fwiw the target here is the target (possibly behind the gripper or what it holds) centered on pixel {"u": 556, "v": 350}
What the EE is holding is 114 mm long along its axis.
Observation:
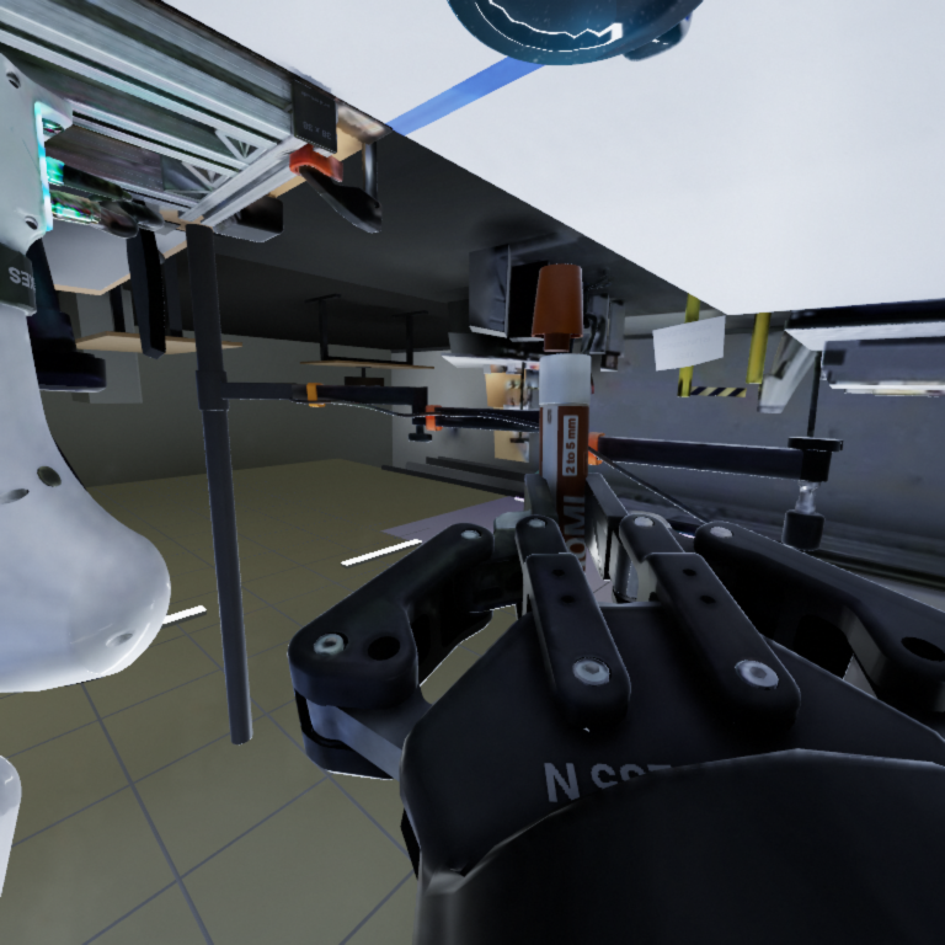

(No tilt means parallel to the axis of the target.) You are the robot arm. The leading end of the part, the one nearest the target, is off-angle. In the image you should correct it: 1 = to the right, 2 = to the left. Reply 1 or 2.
1

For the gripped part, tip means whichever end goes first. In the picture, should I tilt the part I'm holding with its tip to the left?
No

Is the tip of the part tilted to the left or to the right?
The tip is tilted to the left.

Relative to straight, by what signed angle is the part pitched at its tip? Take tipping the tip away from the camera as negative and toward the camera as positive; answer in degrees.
-5°

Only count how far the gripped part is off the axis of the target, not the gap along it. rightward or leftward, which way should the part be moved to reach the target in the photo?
leftward
